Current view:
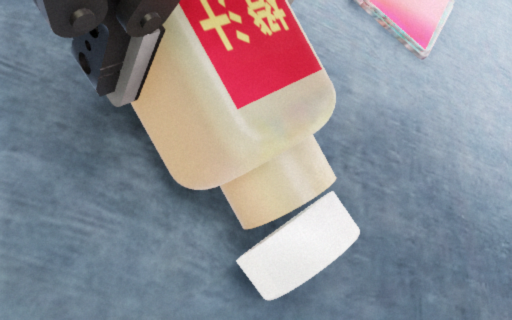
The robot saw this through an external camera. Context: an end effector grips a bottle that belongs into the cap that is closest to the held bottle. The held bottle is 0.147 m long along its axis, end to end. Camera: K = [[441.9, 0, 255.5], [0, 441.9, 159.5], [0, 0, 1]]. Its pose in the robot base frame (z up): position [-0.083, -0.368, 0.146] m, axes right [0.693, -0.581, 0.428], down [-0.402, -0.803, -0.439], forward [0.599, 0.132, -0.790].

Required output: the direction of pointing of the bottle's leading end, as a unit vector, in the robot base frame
[0.01, -0.98, -0.21]
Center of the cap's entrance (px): (284, 225)
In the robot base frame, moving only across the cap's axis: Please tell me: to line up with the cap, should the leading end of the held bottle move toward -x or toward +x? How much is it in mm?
-x, 4.2 mm
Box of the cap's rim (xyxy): [241, 194, 327, 256]
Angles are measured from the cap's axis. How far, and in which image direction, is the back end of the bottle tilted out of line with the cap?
7° to the right
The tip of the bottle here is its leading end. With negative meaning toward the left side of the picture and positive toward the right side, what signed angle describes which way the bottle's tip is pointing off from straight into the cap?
-7°
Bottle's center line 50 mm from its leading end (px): (215, 69)
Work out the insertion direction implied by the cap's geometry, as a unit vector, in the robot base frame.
[0.00, -1.00, 0.00]
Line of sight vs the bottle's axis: 81°
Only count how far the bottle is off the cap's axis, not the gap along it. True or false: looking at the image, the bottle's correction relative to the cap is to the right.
False
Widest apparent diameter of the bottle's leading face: 106 px
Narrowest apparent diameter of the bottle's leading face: 17 px
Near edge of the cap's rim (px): (284, 227)
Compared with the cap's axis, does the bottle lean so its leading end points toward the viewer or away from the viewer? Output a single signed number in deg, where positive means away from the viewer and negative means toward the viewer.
10
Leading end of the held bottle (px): (289, 202)
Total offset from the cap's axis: 5.9 mm
